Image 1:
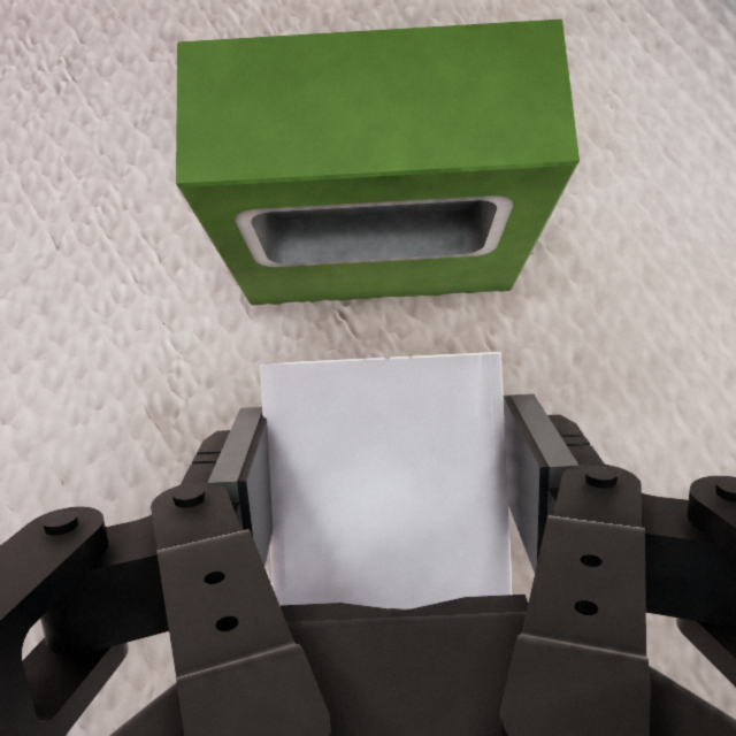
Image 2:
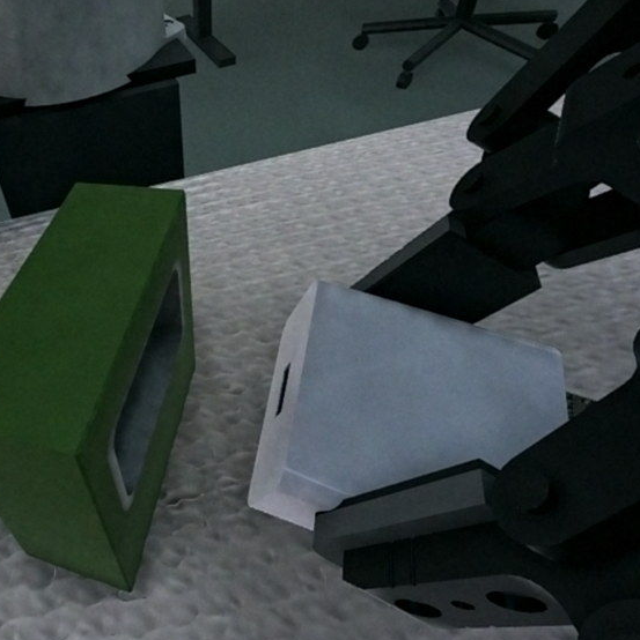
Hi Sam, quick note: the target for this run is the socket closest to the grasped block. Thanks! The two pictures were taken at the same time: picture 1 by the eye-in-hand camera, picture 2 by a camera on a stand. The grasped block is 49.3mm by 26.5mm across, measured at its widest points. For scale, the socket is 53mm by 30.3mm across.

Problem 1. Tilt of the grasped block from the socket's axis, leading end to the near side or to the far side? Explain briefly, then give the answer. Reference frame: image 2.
If it were straight, the grasped block would be seen about 90° from end-on
It's seen about 101° from end-on
Its rear end leans 101 - 90 = 11° to the far side, so its leading end points to the near side
Answer: Near side
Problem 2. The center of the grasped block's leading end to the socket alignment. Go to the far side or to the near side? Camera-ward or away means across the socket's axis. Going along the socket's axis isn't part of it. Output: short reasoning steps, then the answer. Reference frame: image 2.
Image 2: leading end at (282, 389), socket at (154, 376)
Image 1: leading end at (384, 358), socket at (374, 235)
Let g be the gap along the axis, d the offset away from image 2's camera, and s the offset downward in image 2
s ≈ -2.8 mm
In image 2 it looks 28.6 mm out along the axis: 0.97 g + 0.23 d = 28.6
In image 1 it looks 0.6 mm across the axis (right is positive): 0.56 d - 0.83 s = 0.6
Solving: g = 30.2 mm, d = -3.1 mm
Answer: Far side
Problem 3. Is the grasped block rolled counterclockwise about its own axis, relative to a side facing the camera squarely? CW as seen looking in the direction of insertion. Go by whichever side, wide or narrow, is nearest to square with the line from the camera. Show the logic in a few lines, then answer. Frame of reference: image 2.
Across its leading end, its midline runs from (261, 499) to (300, 300)
Square to the camera, that would run from (250, 496) to (314, 285)
So it's rolled about 25° clockwise
Answer: No
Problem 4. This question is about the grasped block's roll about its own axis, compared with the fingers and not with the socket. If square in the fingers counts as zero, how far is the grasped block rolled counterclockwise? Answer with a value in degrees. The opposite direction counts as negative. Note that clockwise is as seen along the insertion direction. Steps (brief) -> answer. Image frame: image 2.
Across its leading end, its midline runs from (261, 499) to (300, 300)
Square in the fingers, that would run from (267, 493) to (294, 310)
So it's rolled about 10° counterclockwise
Answer: 10
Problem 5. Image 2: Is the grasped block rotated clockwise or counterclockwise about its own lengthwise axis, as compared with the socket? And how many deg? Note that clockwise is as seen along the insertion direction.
Counterclockwise, 10°
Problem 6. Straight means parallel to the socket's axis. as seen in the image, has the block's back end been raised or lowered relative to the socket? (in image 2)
it's been lowered.
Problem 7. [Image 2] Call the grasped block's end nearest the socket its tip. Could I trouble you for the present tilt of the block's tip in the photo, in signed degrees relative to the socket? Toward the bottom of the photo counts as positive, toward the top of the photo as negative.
-8°
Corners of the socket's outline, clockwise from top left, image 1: (246, 213), (500, 199), (481, 253), (269, 264)
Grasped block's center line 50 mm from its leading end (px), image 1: (395, 589)
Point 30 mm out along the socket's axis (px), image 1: (381, 362)
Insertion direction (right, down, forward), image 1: [-0.05, -0.98, 0.22]
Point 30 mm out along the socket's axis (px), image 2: (280, 401)
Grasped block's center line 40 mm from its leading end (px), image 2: (473, 453)
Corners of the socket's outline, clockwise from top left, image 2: (177, 261), (183, 335), (129, 503), (110, 439)
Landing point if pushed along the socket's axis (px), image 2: (153, 364)
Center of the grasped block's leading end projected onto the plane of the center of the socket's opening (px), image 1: (377, 227)
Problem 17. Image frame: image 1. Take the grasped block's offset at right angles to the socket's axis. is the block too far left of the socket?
no
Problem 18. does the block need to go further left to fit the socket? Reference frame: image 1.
yes
